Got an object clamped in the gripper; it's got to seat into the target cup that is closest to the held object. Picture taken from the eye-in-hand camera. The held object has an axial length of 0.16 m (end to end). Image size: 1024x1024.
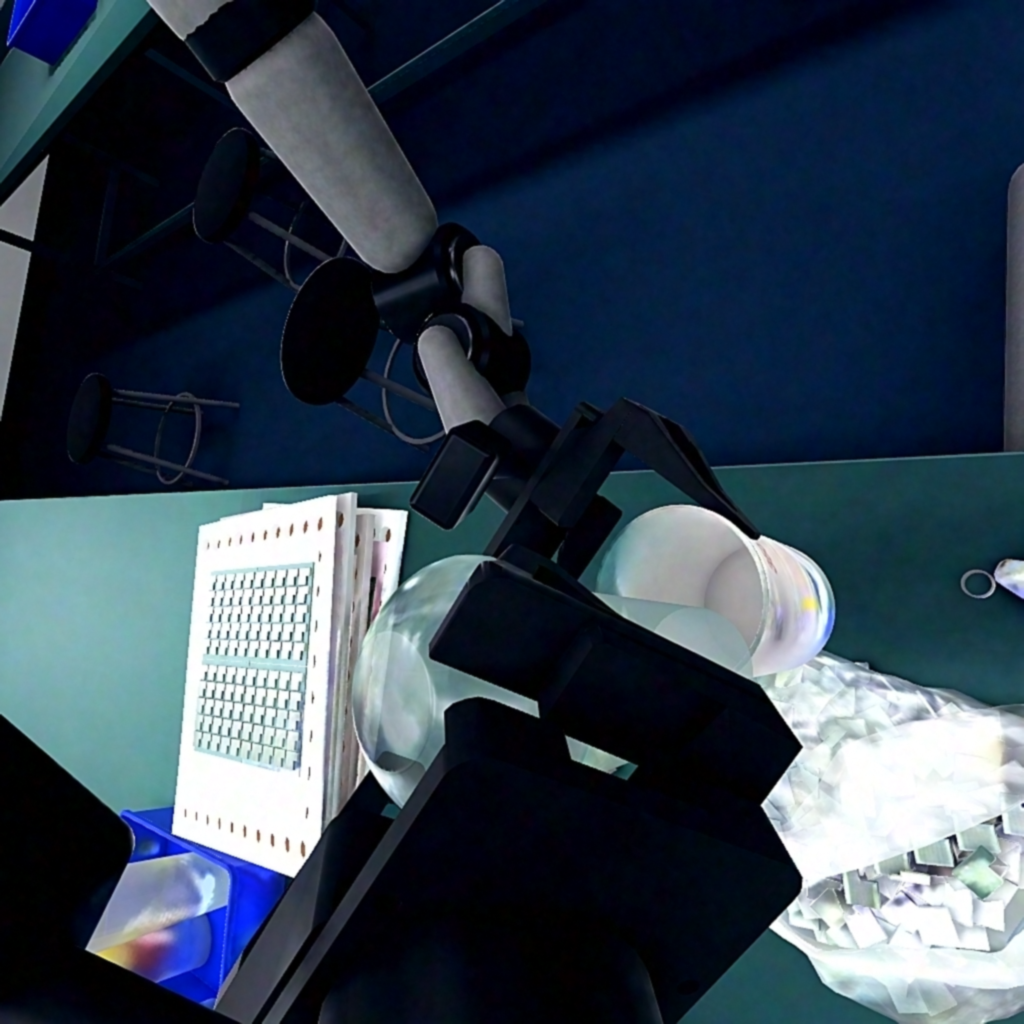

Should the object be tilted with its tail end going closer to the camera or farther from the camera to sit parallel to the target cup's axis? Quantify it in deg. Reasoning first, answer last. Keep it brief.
If it were straight, the object would be seen about 25° from end-on
It's seen about 31° from end-on
Its tail end leans 31 - 25 = 6° farther from the camera, so its leading end points closer to the camera
Final answer: Closer, 6 deg

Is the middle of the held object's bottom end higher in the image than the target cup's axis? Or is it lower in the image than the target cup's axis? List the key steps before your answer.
Leading end at (696, 667), target cup at (673, 597)
Gap along the axis ≈ 9.1 mm
Pushed straight in, it lands at (705, 666)
Its miss has a component of 68.6 px down in the image
Scale that way ≈ 2.22 px/mm
Offset = 68.6 / 2.22 = 30.9 mm
Final answer: Lower

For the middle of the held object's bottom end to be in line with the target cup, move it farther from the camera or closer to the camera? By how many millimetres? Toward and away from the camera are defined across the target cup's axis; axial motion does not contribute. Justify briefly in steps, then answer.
Leading end at (696, 667), target cup at (673, 597)
Gap along the axis ≈ 9.1 mm
Pushed straight in, it lands at (705, 666)
Its miss has a component of 30.9 px closer to the camera
Scale that way ≈ 2.04 px/mm
Offset = 30.9 / 2.04 = 15.1 mm
Final answer: Farther, 15.1 mm

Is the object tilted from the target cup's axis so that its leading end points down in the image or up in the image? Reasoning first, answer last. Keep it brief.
Leading end at (696, 667)
50 mm back along its center line: (628, 674)
If it were straight, that would be at (639, 670)
The difference has a component of 4.5 px down in the image
At about 2.68 px/mm, that's 4.5 / 2.68 = 1.7 mm
Its tail end leans asin(1.7 / 50) = 2° that way, so its leading end points up in the image
Final answer: Up
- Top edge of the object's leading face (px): (694, 606)
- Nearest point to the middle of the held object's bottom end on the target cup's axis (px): (664, 596)
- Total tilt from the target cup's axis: 6 deg
